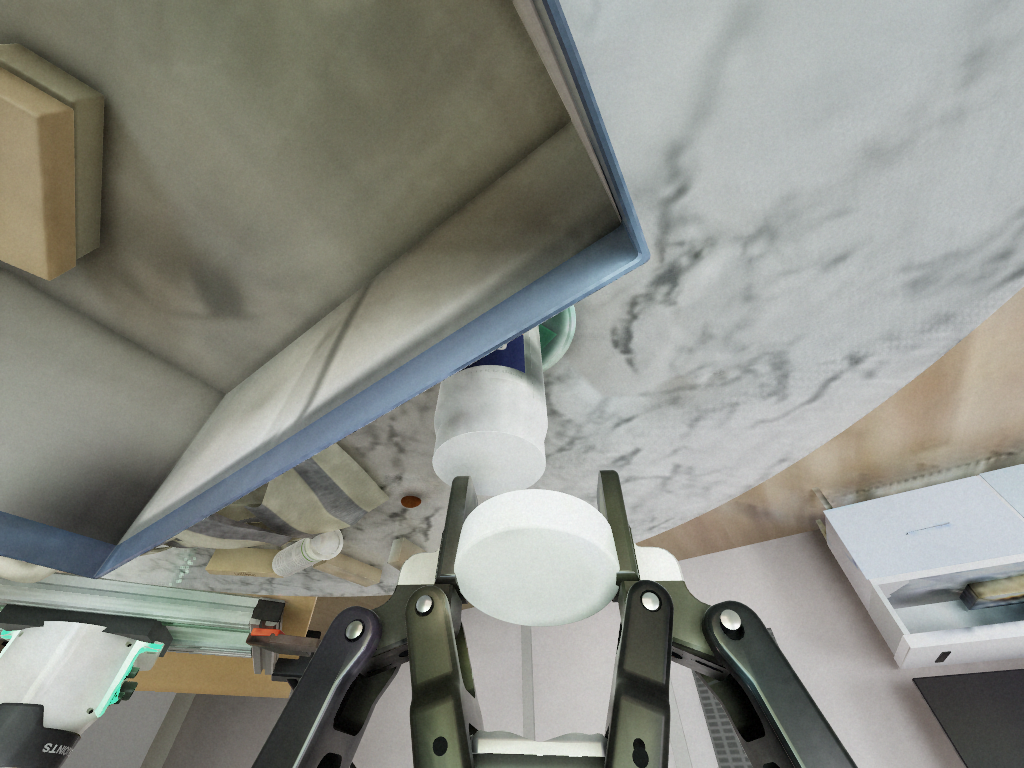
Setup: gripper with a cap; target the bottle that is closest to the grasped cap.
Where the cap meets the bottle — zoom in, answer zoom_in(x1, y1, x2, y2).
zoom_in(380, 320, 690, 630)
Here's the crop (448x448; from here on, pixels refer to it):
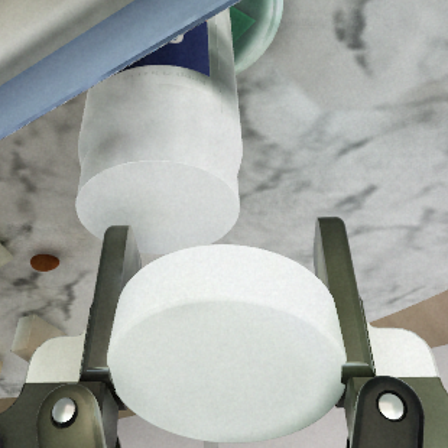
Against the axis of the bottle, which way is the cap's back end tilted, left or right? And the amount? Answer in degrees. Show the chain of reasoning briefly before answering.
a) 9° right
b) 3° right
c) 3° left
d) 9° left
Leading end at [225, 323]
10 mm back along its center line: [225, 364]
If it were straight, that would be at [228, 370]
The difference has a component of 2.9 px left
At about 4.72 px/mm, that's 2.9 / 4.72 = 0.6 mm
Its back end leans asin(0.6 / 10) = 3° that way, so its leading end points right
Answer: c
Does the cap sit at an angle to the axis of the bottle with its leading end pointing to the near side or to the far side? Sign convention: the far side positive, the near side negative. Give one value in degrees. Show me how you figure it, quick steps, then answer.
Leading end at [225, 323]
10 mm back along its center line: [225, 364]
If it were straight, that would be at [228, 370]
The difference has a component of 4.2 px to the near side
At about 1.81 px/mm, that's 4.2 / 1.81 = 2.3 mm
Its back end leans asin(2.3 / 10) = 13° that way, so its leading end points to the far side
Answer: 13
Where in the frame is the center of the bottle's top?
[157, 212]
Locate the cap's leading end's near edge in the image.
[231, 243]
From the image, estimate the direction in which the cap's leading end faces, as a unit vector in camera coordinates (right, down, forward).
[0.06, -0.50, 0.86]
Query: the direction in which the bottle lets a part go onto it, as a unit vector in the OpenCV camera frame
[-0.01, -0.69, 0.72]
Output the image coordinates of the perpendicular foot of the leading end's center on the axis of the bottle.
[153, 326]
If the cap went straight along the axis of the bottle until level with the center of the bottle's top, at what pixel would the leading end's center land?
[219, 209]
